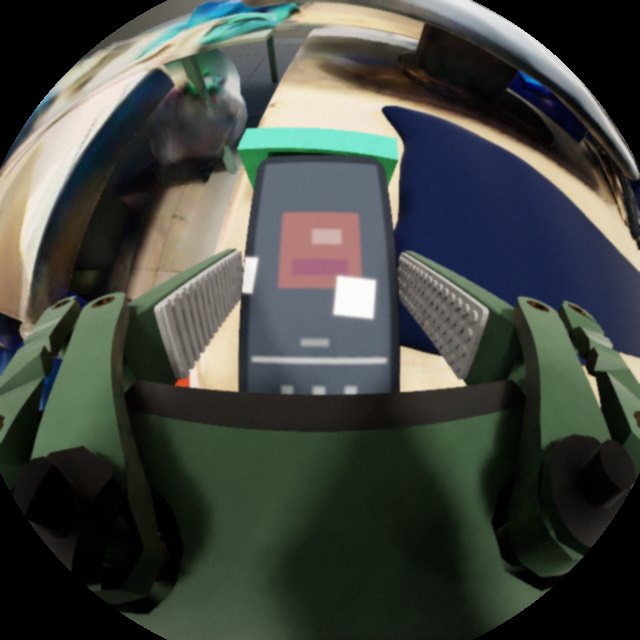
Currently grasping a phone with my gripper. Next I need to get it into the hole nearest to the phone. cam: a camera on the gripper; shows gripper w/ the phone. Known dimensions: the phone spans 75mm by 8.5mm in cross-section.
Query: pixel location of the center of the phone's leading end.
x=321, y=158
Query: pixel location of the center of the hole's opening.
x=321, y=159
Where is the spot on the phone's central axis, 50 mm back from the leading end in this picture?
x=320, y=226
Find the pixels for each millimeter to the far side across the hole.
0.9
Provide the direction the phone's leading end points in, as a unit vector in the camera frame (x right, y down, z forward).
[0.01, -0.99, 0.13]
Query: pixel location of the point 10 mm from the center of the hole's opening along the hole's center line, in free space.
x=319, y=169
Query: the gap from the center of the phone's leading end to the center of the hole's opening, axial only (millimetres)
24.2 mm
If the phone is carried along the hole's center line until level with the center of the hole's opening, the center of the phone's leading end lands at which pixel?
x=325, y=134
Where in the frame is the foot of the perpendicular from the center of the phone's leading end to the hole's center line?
x=317, y=183
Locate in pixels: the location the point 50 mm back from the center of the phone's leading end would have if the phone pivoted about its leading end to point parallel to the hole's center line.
x=310, y=225
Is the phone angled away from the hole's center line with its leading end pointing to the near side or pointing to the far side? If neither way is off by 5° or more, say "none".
none
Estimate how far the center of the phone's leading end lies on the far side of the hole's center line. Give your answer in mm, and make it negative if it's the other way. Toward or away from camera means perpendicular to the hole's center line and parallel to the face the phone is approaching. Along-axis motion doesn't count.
-25.4
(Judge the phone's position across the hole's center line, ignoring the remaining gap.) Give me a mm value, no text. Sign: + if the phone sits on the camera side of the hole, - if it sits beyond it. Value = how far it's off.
25.4
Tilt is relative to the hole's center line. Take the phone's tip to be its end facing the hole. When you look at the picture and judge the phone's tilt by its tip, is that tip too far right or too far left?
The tip is too far left.
